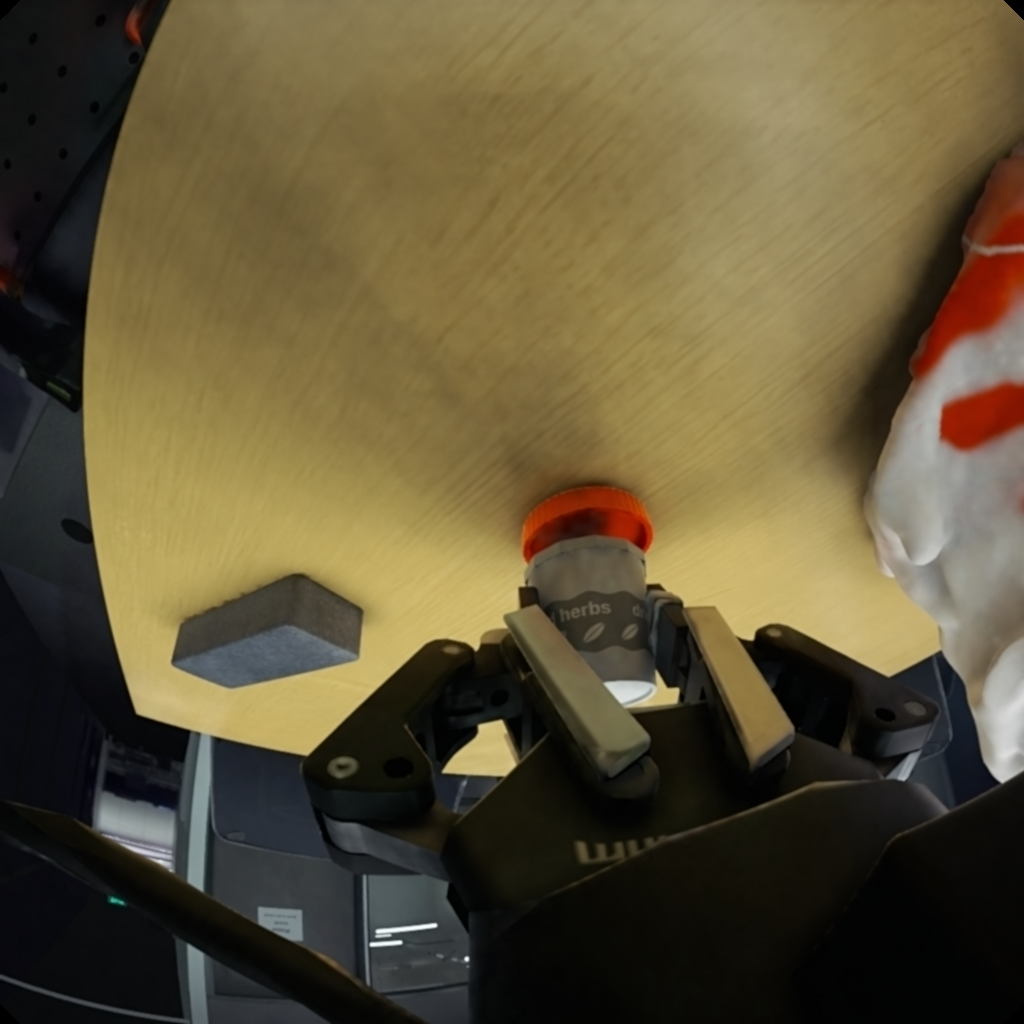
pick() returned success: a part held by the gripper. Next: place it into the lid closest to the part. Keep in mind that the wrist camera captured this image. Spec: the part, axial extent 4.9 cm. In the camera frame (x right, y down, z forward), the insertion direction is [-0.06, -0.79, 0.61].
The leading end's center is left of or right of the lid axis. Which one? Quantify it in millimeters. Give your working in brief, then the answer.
Leading end at (585, 570), lid at (588, 547)
Gap along the axis ≈ 11.3 mm
Pushed straight in, it lands at (581, 544)
Its miss has a component of 7.2 px left
Scale that way ≈ 2.59 px/mm
Offset = 7.2 / 2.59 = 2.8 mm
So: 2.8 mm left
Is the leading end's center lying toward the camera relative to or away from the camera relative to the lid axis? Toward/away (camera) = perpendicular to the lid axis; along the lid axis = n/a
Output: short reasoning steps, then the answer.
Leading end at (585, 570), lid at (588, 547)
Gap along the axis ≈ 11.3 mm
Pushed straight in, it lands at (581, 544)
Its miss has a component of 4.2 px toward the camera
Scale that way ≈ 1.4 px/mm
Offset = 4.2 / 1.4 = 3.0 mm
So: toward
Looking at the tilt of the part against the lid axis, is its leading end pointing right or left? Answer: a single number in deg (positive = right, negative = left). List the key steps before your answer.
Leading end at (585, 570)
30 mm back along its center line: (595, 645)
If it were straight, that would be at (597, 644)
The difference has a component of 1.7 px left
At about 2.93 px/mm, that's 1.7 / 2.93 = 0.6 mm
Its tail end leans asin(0.6 / 30) = 1° that way, so its leading end points right
So: 1
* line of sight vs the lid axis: 58°
